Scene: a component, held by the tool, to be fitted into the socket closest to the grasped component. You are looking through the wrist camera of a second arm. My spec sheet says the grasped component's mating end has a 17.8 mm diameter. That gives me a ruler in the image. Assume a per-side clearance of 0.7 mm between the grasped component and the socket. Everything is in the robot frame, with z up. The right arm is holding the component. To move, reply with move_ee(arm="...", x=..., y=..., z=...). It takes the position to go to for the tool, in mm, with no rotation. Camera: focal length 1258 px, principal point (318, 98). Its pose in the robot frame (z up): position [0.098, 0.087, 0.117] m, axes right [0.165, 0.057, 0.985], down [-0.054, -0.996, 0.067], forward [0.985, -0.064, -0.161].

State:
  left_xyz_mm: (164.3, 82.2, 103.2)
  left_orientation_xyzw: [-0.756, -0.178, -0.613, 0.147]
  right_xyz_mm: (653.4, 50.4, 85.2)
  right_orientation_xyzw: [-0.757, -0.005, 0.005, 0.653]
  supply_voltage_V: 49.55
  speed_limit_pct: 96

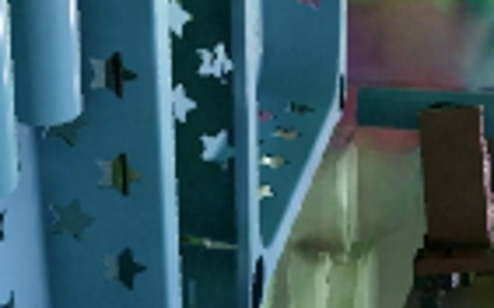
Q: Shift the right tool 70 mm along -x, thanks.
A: move_ee(arm="right", x=583.4, y=50.4, z=85.2)

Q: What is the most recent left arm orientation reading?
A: [-0.756, -0.178, -0.613, 0.147]
